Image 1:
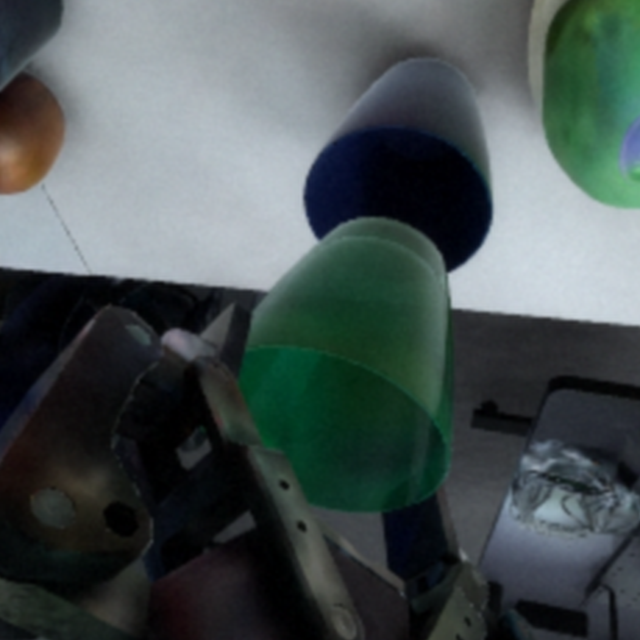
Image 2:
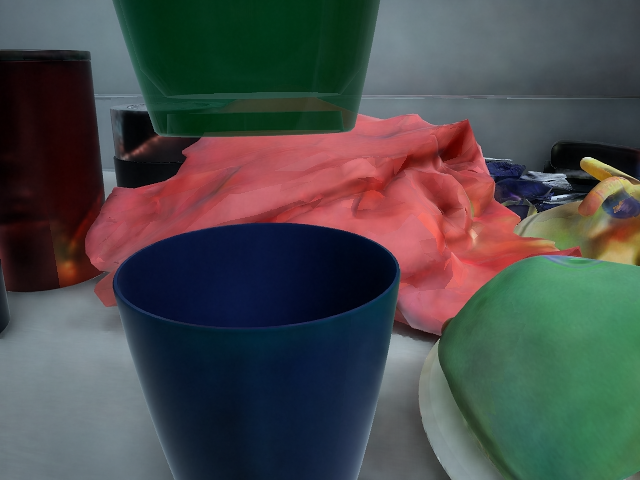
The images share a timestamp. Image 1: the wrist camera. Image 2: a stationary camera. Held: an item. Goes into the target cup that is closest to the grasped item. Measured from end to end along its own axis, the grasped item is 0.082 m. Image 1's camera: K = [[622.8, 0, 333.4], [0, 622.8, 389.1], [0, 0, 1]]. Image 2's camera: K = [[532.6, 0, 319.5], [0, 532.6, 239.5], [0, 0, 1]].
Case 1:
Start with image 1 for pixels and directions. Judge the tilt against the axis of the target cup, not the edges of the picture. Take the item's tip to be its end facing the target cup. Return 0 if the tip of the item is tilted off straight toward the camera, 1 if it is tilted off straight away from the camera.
1
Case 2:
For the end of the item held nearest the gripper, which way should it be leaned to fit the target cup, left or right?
right
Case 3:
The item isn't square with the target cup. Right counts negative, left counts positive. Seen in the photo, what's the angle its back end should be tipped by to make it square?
-3°
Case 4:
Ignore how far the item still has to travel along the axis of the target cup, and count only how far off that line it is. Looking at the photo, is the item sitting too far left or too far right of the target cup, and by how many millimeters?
Too far right, 0.8 mm
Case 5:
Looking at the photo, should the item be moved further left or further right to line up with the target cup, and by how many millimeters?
Further left, 0.8 mm
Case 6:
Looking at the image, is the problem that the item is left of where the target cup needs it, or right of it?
It's right of it.
